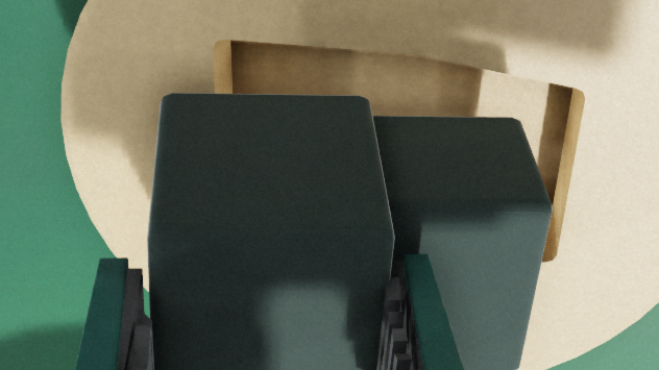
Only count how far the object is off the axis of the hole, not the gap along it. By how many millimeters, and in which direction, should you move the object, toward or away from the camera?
2.0 mm toward the camera
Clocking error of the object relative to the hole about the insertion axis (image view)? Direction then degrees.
CW 2 deg
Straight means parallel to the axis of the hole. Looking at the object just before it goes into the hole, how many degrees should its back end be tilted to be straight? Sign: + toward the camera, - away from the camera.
-3°
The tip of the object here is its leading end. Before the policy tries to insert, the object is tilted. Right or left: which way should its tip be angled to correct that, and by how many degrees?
Right, 10 degrees
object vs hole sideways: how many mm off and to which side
9.1 mm, left
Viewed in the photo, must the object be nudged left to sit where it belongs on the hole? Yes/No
No
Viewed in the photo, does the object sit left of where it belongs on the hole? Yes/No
Yes
